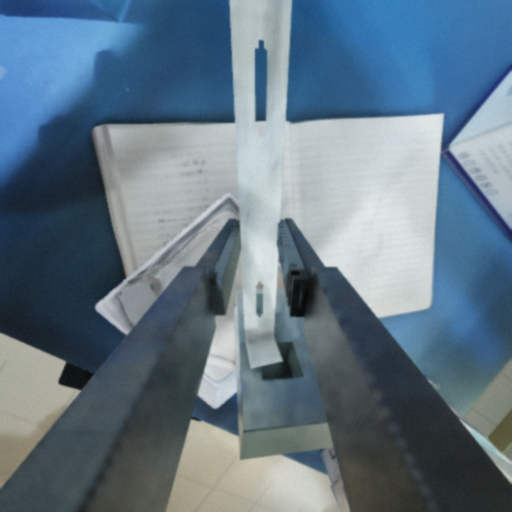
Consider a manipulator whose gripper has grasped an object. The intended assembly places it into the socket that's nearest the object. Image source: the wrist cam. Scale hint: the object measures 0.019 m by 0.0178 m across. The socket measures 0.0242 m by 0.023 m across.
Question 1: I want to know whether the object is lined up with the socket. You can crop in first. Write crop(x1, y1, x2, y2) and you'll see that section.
crop(200, 250, 350, 400)
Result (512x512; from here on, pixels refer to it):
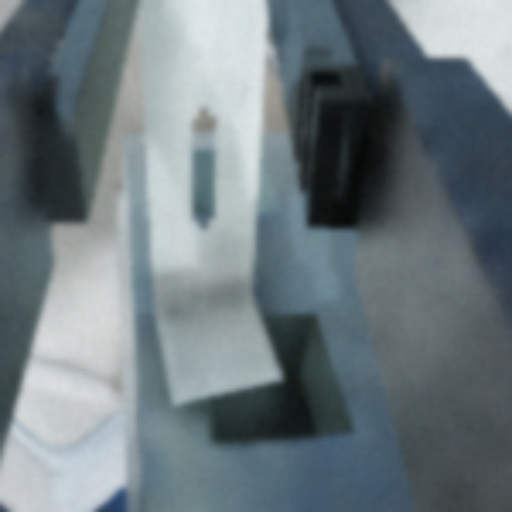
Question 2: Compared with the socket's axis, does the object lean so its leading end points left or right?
right
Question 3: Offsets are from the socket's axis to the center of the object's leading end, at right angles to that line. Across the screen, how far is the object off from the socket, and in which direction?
10 mm to the left
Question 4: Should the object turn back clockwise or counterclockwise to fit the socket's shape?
clockwise
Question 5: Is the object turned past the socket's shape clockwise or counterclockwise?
counterclockwise
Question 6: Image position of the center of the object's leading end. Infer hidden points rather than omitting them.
(215, 345)
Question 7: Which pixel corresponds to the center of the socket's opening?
(268, 372)
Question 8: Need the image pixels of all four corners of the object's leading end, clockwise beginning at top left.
(154, 313), (250, 294), (282, 379), (173, 404)
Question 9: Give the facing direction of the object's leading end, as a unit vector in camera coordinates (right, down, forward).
[0.01, 0.89, 0.45]
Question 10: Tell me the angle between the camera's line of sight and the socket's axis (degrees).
36 deg
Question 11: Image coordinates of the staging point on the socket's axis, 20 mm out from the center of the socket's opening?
(285, 294)
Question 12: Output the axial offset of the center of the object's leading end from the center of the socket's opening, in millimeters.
3 mm
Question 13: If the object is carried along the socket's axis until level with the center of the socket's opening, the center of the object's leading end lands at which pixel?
(213, 354)
